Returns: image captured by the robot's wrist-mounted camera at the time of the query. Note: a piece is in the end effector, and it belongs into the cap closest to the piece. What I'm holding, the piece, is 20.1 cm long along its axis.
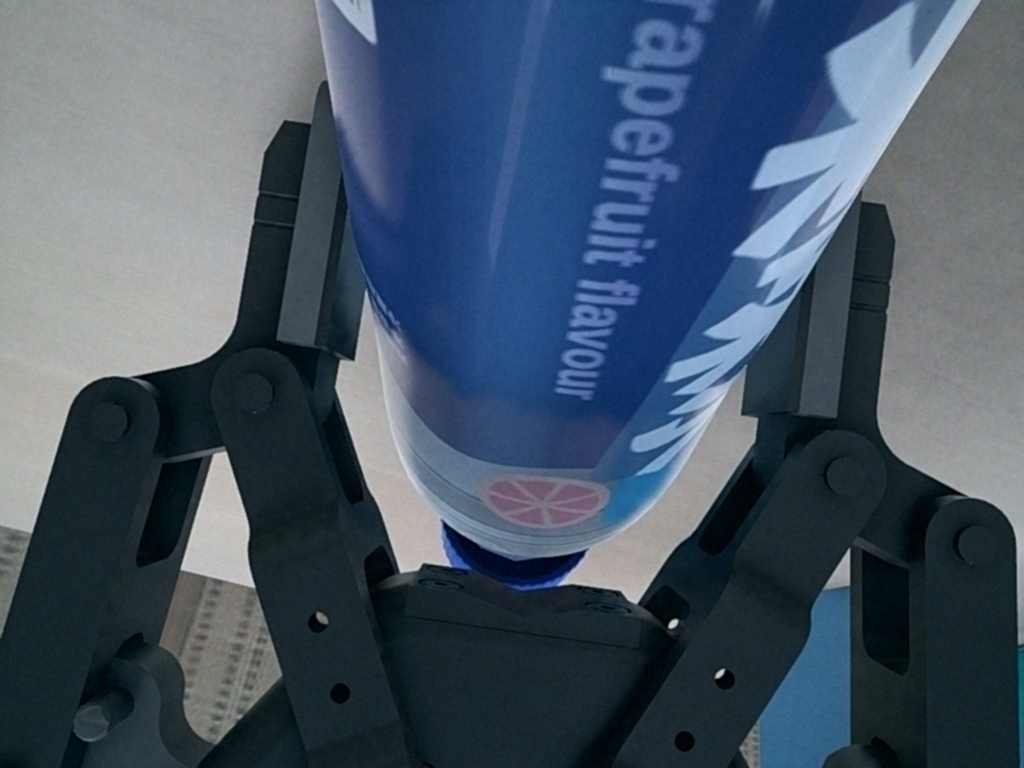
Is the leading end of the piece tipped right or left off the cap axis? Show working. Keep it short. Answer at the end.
Leading end at (522, 494)
50 mm back along its center line: (539, 406)
If it were straight, that would be at (553, 405)
The difference has a component of 13.3 px left
At about 4.82 px/mm, that's 13.3 / 4.82 = 2.8 mm
Its rear end leans asin(2.8 / 50) = 3° that way, so its leading end points right
=> right

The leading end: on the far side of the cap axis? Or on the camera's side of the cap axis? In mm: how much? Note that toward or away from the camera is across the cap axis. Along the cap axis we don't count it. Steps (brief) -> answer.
Leading end at (522, 494), cap at (519, 508)
Gap along the axis ≈ 2.8 mm
Pushed straight in, it lands at (520, 498)
Its miss has a component of 10.5 px away from the camera
Scale that way ≈ 3.57 px/mm
Offset = 10.5 / 3.57 = 2.9 mm
=> far side, 2.9 mm

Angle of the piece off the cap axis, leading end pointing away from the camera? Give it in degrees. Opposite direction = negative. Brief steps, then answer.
Leading end at (522, 494)
50 mm back along its center line: (539, 406)
If it were straight, that would be at (553, 405)
The difference has a component of 5.0 px towards the camera
At about 4.21 px/mm, that's 5.0 / 4.21 = 1.2 mm
Its rear end leans asin(1.2 / 50) = 1° that way, so its leading end points away from the camera
=> 1

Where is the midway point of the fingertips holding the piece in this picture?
(584, 148)

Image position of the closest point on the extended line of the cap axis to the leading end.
(520, 505)
